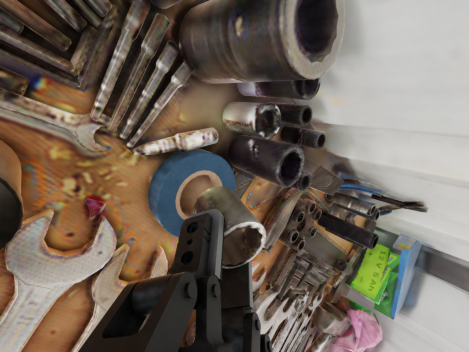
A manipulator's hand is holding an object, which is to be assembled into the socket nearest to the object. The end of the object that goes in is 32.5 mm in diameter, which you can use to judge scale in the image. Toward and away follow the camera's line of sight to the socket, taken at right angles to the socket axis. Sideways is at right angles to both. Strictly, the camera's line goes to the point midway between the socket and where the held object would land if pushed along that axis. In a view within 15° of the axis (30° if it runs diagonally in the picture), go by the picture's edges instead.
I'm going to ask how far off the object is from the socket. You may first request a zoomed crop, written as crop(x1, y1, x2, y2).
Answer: crop(140, 130, 290, 280)
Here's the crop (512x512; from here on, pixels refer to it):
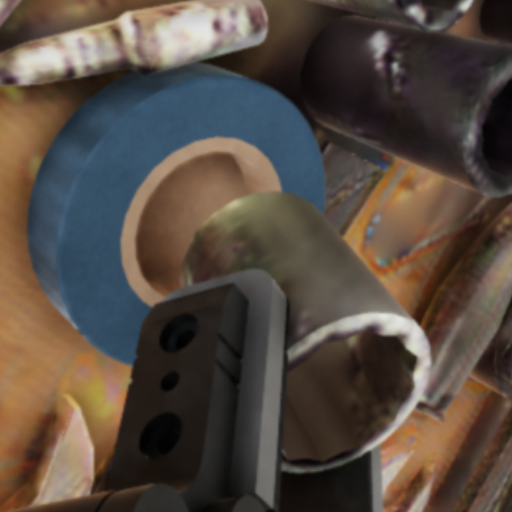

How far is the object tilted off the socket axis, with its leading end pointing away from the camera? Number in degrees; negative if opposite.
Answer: 4

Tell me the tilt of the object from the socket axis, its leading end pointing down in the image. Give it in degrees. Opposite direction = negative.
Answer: -17

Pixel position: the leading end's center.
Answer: [256, 259]

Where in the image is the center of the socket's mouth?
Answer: [207, 228]

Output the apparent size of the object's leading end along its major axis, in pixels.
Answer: 161 px

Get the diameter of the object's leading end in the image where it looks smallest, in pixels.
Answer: 118 px

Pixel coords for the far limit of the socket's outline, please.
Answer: [256, 259]

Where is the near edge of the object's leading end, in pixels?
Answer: [202, 223]

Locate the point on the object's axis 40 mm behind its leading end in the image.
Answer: [343, 397]

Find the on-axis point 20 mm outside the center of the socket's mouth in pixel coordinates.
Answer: [260, 261]

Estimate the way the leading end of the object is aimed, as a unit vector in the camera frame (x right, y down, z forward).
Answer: [-0.42, -0.47, 0.78]

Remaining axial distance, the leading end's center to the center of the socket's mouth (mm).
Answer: 19.5 mm

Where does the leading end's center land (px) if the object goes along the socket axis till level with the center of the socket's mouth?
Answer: [205, 227]

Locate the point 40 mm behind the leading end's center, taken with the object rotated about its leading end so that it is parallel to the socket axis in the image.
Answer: [393, 347]

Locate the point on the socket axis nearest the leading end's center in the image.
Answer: [258, 260]
